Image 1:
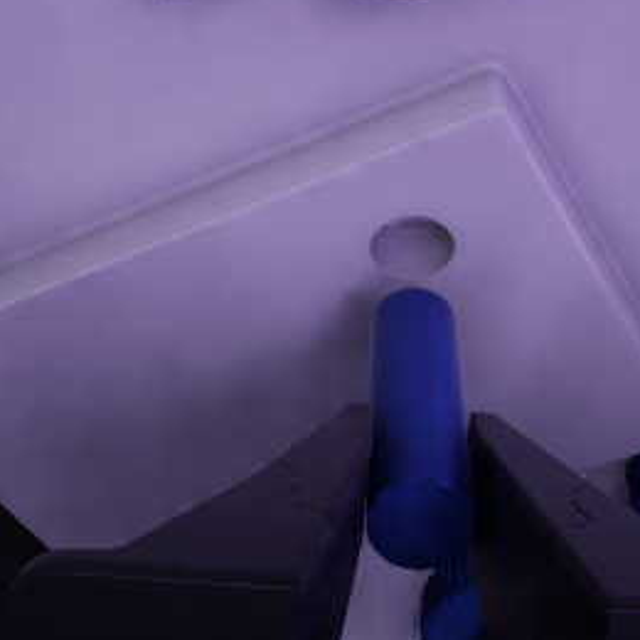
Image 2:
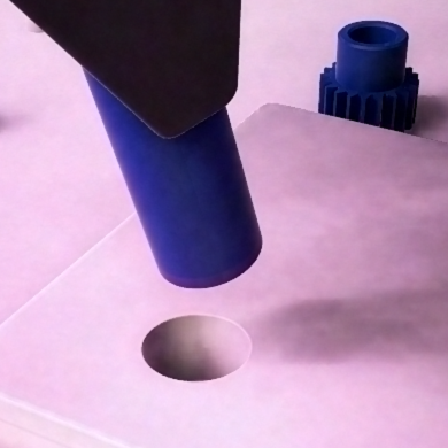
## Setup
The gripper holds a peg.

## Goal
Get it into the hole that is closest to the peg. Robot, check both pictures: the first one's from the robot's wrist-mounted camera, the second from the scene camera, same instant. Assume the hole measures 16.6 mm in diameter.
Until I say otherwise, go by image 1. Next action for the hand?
Swing the peg's back end 15.0° away from the camera, pivoting on its leading end. Move the peg 0.003 m towards the camera. Then slide it straight in.
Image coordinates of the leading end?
[413, 324]
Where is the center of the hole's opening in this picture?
[412, 248]
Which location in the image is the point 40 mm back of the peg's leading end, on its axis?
[419, 480]
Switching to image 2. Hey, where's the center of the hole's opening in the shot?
[196, 346]
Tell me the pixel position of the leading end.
[210, 252]
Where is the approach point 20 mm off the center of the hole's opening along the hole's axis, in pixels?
[192, 236]
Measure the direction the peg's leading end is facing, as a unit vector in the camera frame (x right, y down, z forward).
[0.24, 0.64, 0.73]
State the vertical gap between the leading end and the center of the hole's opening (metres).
0.016 m
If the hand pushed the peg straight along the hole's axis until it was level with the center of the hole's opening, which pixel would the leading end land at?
[212, 340]
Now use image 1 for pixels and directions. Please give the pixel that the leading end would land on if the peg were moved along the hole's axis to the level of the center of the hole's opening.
[411, 259]
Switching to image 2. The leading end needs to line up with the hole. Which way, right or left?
Left
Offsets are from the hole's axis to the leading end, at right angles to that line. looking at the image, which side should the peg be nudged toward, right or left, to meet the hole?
left
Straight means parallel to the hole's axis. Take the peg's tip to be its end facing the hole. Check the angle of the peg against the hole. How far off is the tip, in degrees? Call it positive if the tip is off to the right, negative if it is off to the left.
+12.8°
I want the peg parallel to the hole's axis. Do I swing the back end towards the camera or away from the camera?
Away
